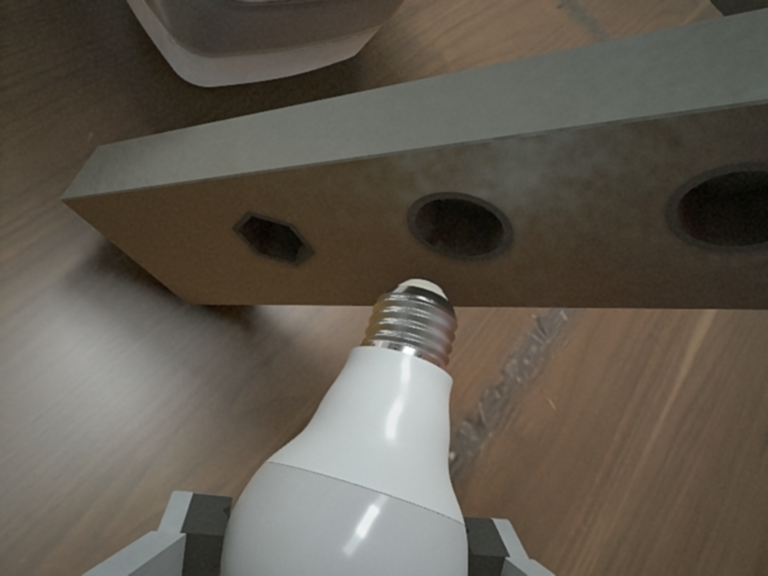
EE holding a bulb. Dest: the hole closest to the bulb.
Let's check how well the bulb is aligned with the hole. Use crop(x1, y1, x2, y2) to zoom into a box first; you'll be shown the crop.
crop(220, 106, 690, 576)
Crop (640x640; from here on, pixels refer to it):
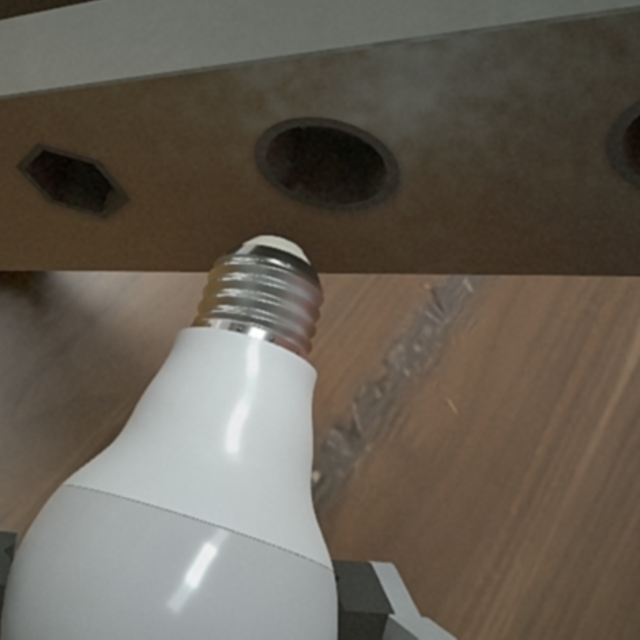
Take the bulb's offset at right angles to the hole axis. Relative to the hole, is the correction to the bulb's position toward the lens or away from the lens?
Toward the lens
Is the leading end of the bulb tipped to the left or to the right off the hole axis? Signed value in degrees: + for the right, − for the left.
+0.6
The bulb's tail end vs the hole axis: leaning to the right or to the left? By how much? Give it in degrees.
left, 0.6°
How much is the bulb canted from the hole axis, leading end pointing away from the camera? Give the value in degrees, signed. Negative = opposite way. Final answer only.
-6.1
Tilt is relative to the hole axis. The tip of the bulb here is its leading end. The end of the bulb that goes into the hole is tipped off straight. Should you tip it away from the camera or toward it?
away
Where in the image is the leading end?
[280, 240]
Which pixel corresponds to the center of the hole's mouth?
[325, 167]
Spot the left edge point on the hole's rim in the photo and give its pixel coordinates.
[265, 151]
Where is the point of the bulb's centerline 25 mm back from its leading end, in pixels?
[249, 345]
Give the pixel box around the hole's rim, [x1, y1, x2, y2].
[265, 125, 387, 204]
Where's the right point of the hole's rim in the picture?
[385, 183]
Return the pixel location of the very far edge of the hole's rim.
[315, 200]
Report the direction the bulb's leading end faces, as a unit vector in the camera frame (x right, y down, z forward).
[0.28, -0.87, 0.39]
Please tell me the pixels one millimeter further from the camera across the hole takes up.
2.7
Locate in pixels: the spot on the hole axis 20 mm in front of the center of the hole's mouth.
[305, 241]
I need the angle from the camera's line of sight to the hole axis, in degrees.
53.0°
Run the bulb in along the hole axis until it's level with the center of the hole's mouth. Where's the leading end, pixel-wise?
[297, 178]
